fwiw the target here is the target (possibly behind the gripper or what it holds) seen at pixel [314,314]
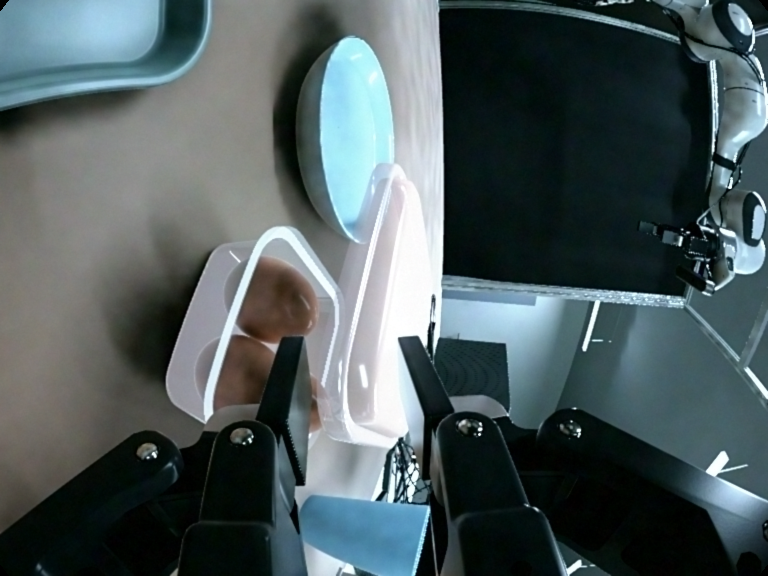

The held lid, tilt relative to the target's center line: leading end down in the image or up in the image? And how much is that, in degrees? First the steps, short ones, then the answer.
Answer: Leading end at (385, 321)
10 mm back along its center line: (409, 323)
If it were straight, that would be at (409, 323)
The difference has a component of 0.4 px up in the image
At about 2.48 px/mm, that's 0.4 / 2.48 = 0.2 mm
Its rear end leans asin(0.2 / 10) = 1° that way, so its leading end points down in the image
Final answer: 1° down
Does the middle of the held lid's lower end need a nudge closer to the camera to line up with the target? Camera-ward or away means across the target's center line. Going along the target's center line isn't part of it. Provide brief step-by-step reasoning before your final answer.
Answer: Leading end at (385, 321), target at (314, 314)
Gap along the axis ≈ 33.4 mm
Pushed straight on, it lands at (312, 312)
Its miss has a component of 2.7 px closer to the camera
Scale that way ≈ 1.0 px/mm
Offset = 2.7 / 1.0 = 2.7 mm
Final answer: no
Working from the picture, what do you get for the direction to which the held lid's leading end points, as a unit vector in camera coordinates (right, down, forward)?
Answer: [-0.96, -0.06, 0.26]
